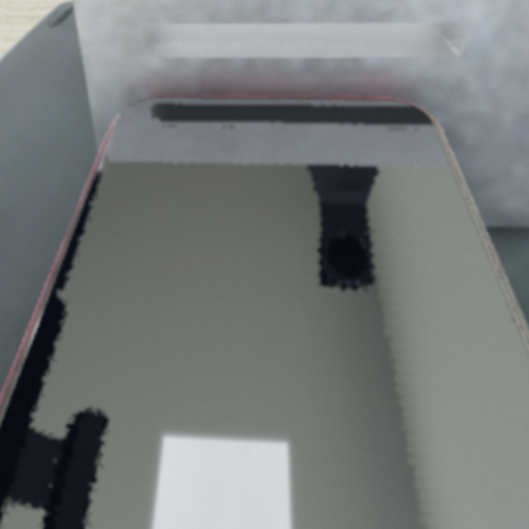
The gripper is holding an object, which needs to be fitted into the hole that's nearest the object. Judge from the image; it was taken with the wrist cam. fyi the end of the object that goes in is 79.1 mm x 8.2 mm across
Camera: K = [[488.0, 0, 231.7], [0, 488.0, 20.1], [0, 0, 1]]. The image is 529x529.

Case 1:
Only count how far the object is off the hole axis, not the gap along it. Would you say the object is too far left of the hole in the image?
Yes
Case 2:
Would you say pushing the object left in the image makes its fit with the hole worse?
Yes
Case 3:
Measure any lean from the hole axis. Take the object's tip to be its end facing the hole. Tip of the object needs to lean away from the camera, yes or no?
Yes
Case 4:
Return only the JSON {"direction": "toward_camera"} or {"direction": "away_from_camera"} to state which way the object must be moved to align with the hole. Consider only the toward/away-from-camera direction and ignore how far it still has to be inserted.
{"direction": "toward_camera"}
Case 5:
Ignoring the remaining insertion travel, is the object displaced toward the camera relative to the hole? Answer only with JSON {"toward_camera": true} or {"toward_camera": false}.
{"toward_camera": false}
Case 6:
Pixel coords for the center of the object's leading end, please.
(271, 104)
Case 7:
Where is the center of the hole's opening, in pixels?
(300, 40)
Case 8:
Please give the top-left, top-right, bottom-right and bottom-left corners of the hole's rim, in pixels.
(138, 24), (469, 22), (463, 57), (142, 57)
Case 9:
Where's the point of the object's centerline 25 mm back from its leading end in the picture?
(275, 181)
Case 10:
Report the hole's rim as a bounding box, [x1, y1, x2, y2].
[138, 22, 469, 57]
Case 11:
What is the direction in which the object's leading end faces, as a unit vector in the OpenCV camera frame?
[0.04, -0.51, 0.86]
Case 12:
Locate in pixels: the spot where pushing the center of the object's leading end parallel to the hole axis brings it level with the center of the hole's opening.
(271, 99)
